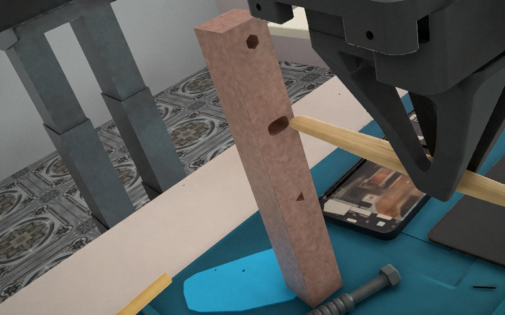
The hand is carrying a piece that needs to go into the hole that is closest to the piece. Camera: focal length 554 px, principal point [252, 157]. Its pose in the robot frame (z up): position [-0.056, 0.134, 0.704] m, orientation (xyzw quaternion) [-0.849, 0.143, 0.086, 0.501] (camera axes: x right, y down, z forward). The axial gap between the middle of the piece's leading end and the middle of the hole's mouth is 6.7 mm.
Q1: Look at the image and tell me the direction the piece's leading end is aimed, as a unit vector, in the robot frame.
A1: [-0.44, 0.90, 0.01]
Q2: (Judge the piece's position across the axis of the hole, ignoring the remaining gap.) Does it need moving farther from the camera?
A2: No.
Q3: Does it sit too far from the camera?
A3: Yes.
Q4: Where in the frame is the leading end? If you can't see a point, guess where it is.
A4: [293, 120]
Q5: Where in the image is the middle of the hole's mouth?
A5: [278, 125]
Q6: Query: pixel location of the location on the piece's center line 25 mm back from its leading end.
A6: [324, 131]
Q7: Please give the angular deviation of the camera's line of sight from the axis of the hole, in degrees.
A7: 38.6
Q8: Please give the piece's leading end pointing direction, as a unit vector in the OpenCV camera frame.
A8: [-0.56, -0.27, 0.78]
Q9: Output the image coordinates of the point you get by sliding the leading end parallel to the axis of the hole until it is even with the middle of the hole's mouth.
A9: [285, 117]
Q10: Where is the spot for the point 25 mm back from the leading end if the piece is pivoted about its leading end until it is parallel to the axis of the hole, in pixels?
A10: [323, 131]
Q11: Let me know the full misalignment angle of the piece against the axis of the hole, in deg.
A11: 0.9
